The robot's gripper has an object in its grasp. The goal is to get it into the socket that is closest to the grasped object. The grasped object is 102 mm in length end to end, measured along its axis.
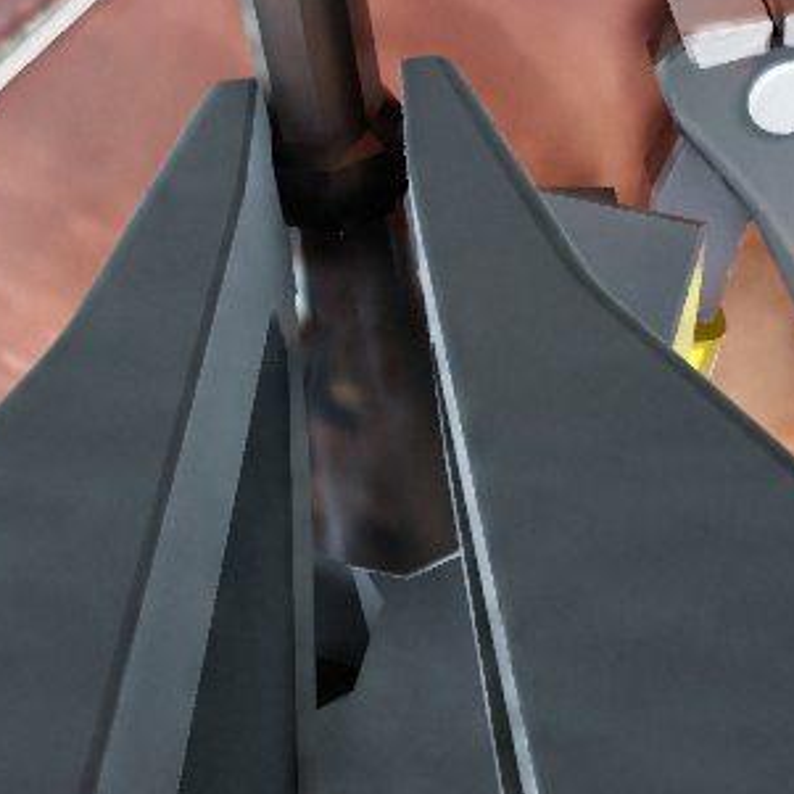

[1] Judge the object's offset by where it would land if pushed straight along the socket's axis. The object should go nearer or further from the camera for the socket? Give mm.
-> Nearer, 1.6 mm.
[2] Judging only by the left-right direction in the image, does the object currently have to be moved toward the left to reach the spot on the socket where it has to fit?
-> Yes
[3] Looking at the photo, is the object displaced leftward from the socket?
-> No
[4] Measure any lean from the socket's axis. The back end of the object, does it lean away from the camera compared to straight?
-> Yes
